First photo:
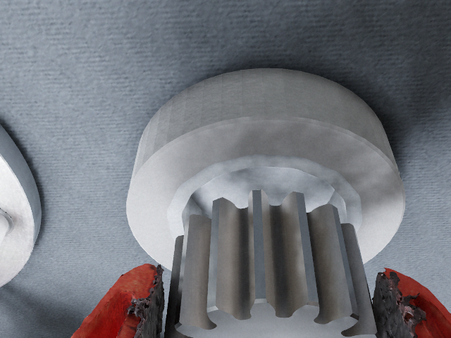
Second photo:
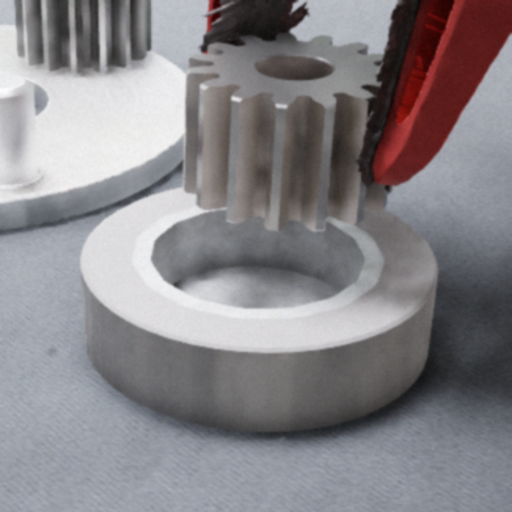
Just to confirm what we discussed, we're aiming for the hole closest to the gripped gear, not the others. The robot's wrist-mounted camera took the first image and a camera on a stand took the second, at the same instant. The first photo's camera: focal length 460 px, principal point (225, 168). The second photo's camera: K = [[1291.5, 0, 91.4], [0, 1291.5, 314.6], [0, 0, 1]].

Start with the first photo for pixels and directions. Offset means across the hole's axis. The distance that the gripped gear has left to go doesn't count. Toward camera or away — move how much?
7.5 mm away from the camera.
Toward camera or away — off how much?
7.5 mm toward the camera.
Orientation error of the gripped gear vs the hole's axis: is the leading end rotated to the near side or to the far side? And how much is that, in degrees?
1° to the far side
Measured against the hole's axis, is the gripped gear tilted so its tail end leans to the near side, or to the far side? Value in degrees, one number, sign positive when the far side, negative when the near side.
-1
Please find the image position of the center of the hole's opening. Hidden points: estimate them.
(263, 224)
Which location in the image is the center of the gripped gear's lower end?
(265, 249)
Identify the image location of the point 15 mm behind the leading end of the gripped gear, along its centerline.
(268, 307)
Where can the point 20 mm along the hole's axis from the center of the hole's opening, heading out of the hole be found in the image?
(267, 290)
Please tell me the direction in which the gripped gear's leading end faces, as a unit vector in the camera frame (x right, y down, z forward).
[0.02, -0.70, 0.72]
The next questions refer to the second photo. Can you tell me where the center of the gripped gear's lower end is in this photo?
(286, 186)
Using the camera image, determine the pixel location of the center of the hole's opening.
(256, 254)
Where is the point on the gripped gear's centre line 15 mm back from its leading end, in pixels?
(291, 117)
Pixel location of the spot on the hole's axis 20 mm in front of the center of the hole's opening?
(260, 166)
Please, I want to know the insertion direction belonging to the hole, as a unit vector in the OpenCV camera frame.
[0.03, 0.86, 0.52]
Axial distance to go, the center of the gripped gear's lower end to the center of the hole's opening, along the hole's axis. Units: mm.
13.3 mm
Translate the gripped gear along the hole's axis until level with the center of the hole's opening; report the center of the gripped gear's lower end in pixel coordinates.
(282, 243)
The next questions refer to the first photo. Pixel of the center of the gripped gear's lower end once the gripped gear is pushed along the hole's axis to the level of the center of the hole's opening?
(262, 206)
